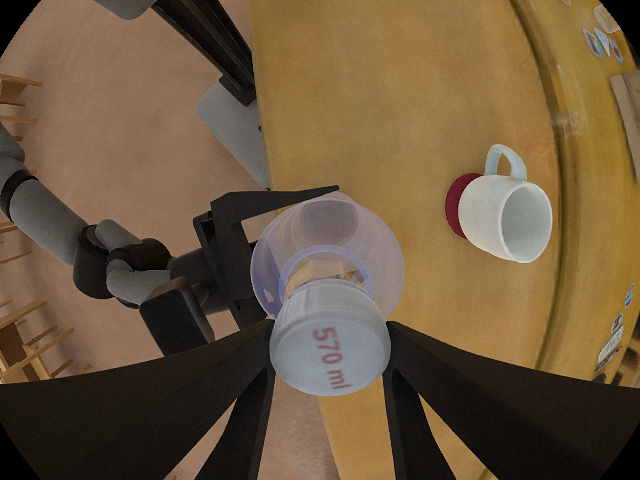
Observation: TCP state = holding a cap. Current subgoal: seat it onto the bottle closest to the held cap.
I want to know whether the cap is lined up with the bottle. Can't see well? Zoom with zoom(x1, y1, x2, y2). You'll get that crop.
zoom(240, 210, 400, 370)
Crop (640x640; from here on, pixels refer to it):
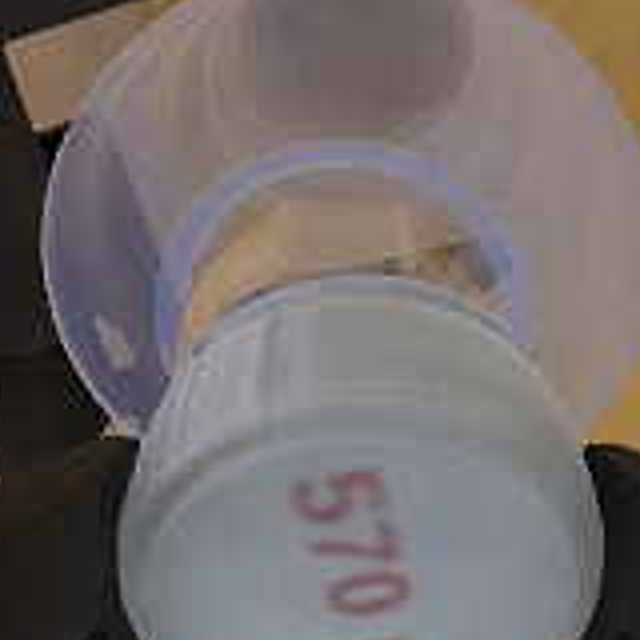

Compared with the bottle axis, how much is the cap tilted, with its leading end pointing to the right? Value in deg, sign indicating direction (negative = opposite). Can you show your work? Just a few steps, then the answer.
Leading end at x=358, y=448
10 mm back along its center line: x=360, y=527
If it were straight, that would be at x=357, y=517
The difference has a component of 3.0 px to the right
At about 13.95 px/mm, that's 3.0 / 13.95 = 0.2 mm
Its back end leans asin(0.2 / 10) = 1° that way, so its leading end points to the left
=> -1

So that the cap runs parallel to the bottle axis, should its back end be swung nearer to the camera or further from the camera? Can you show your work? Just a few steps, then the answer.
If it were straight, the cap would be seen about 30° from end-on
It's seen about 35° from end-on
Its back end leans 35 - 30 = 5° further from the camera, so its leading end points nearer to the camera
=> Nearer

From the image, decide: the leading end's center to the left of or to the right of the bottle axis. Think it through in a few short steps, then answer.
Leading end at x=358, y=448, bottle at x=334, y=406
Gap along the axis ≈ 1.9 mm
Pushed straight on, it lands at x=359, y=436
Its miss has a component of 25.9 px to the right
Scale that way ≈ 12.28 px/mm
Offset = 25.9 / 12.28 = 2.1 mm
=> Right

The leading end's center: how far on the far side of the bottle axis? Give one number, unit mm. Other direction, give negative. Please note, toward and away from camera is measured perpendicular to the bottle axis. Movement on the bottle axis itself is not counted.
2.8

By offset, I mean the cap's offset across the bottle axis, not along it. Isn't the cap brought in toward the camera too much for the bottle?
No

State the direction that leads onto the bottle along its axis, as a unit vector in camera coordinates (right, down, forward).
[0.04, -0.20, 0.98]

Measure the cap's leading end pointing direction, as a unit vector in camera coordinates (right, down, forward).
[0.02, -0.29, 0.96]
